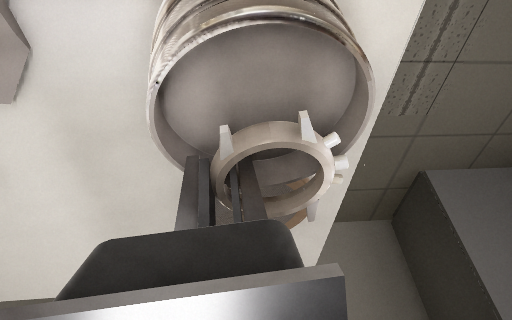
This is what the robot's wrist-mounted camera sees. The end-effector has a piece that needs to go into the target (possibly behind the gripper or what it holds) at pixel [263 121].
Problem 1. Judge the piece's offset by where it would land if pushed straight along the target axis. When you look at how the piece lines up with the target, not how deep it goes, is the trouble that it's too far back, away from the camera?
Yes
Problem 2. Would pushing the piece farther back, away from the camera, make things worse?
Yes
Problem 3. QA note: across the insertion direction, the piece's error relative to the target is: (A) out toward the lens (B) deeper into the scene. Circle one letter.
B
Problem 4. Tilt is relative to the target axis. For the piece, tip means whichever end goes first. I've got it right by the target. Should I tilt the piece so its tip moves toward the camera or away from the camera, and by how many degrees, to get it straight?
Tip toward the camera, 2°
